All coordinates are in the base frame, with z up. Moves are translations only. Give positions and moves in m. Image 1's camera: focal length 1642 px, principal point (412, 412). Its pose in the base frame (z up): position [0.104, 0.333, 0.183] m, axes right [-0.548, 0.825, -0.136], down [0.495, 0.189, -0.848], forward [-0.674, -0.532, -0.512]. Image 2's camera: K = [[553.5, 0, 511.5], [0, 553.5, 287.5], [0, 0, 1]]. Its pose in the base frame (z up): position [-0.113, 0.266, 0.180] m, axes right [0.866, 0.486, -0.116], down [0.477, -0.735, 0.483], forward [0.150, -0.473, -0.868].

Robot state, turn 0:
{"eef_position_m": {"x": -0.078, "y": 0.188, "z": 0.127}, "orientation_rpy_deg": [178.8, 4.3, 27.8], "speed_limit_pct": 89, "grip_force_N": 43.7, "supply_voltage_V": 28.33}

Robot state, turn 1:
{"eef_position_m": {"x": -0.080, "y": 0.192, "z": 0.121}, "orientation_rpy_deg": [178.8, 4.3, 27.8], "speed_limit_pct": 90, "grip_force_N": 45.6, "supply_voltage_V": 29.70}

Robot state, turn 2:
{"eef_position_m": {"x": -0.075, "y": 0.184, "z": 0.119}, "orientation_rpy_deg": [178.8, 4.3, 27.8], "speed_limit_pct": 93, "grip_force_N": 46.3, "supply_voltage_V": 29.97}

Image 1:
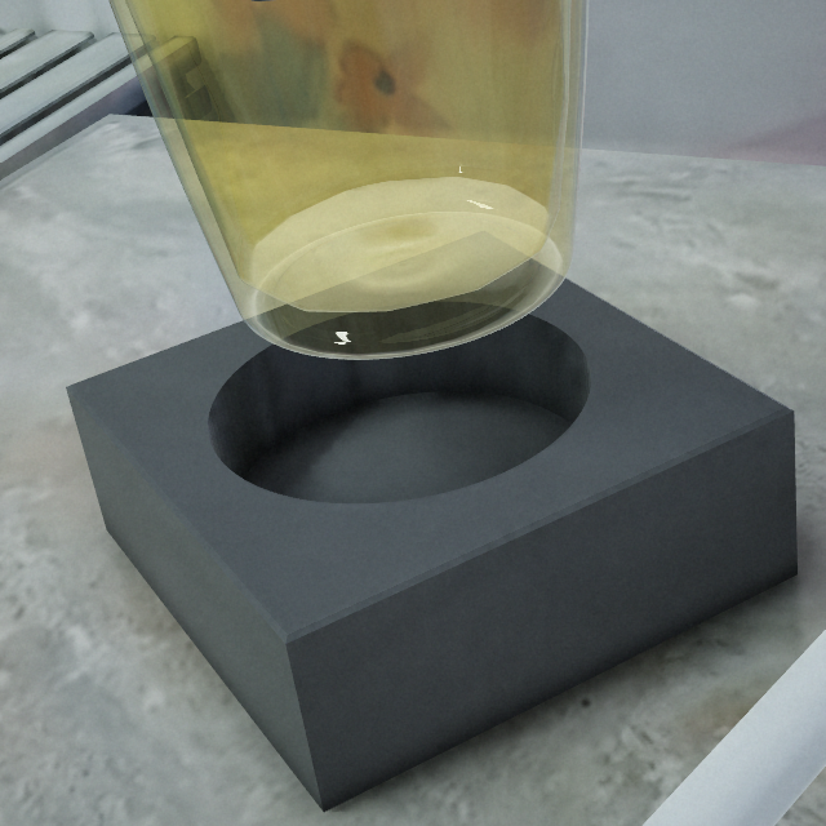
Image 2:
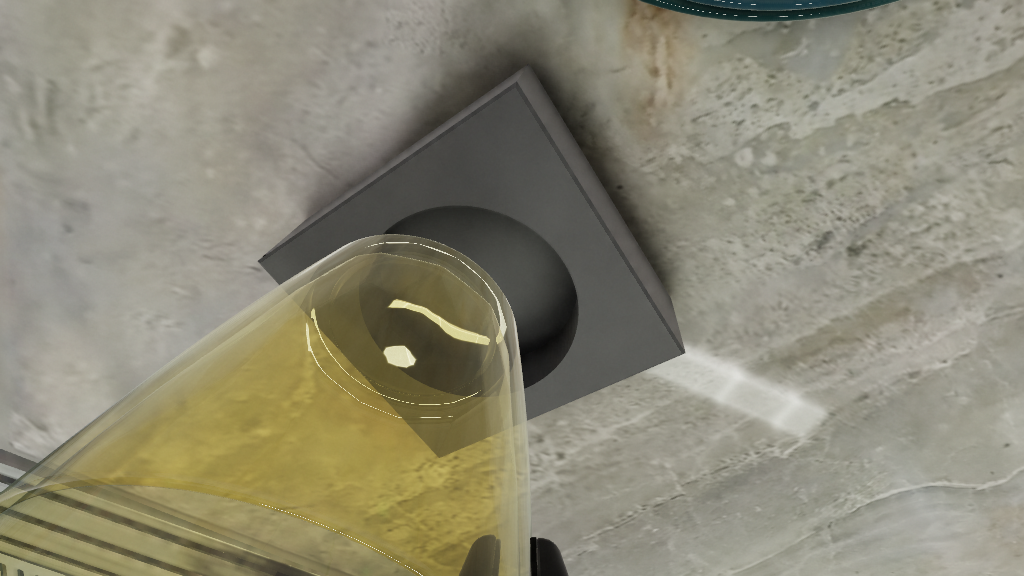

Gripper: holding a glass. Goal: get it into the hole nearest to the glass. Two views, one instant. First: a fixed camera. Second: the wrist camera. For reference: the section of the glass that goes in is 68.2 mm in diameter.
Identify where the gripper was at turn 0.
{"x": -0.078, "y": 0.188, "z": 0.127}
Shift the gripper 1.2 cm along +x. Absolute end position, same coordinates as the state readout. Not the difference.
{"x": -0.063, "y": 0.184, "z": 0.119}
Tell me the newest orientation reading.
[178.8, 4.3, 27.8]
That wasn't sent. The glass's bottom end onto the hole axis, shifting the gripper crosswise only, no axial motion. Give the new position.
{"x": -0.062, "y": 0.188, "z": 0.119}
